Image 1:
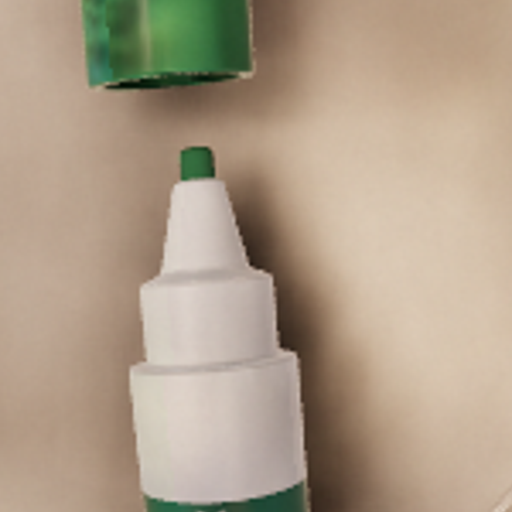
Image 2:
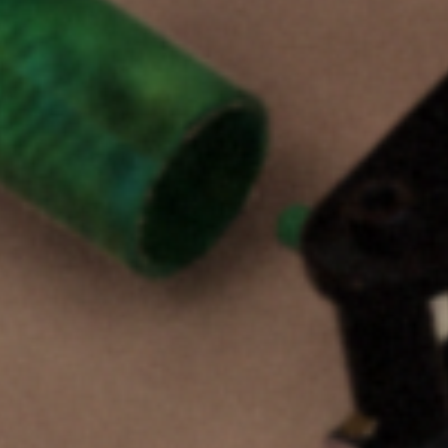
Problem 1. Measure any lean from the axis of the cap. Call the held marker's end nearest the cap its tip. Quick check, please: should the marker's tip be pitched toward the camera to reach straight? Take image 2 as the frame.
Yes
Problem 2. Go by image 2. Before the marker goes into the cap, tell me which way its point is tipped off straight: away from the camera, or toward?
Away
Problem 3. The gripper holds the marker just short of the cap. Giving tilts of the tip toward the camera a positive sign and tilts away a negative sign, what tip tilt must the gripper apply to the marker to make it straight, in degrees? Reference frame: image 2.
+8°
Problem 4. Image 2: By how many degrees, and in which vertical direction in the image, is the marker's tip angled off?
6° down
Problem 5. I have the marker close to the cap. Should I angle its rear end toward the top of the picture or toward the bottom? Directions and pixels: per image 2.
Bottom
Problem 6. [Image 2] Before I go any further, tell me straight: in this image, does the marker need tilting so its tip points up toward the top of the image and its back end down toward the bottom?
Yes
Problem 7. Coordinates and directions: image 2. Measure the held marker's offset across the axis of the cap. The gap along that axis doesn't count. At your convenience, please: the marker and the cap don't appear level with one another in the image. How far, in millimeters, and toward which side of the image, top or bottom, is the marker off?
Toward the top, 1.4 mm
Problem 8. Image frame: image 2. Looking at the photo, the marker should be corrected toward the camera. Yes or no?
Yes
